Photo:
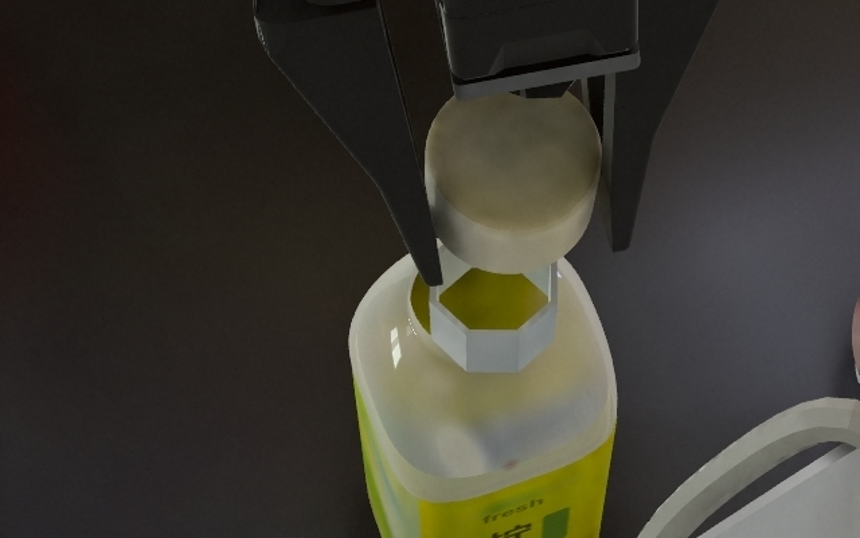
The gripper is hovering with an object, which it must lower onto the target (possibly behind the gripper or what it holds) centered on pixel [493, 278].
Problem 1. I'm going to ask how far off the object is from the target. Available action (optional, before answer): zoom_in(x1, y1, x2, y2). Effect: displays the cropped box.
zoom_in(390, 50, 770, 430)
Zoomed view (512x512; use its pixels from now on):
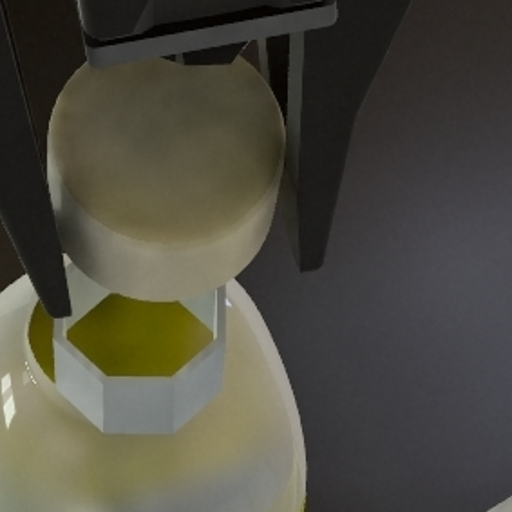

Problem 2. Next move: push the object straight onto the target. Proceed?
No. Swing the object's top 7 degrees away from the camera, pivoting on its lower end. Move the object 3.2 mm left and 6.0 mm towards the camera. Then push it straight on.

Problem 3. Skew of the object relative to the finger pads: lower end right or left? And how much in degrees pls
3 degrees left

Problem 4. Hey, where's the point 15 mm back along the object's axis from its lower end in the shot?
(164, 152)

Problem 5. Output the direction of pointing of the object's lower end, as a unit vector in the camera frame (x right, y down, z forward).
[0.00, 0.36, 0.93]

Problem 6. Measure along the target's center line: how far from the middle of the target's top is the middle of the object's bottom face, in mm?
24.4 mm

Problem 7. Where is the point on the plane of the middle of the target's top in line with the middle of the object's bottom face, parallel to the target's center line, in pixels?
(160, 274)
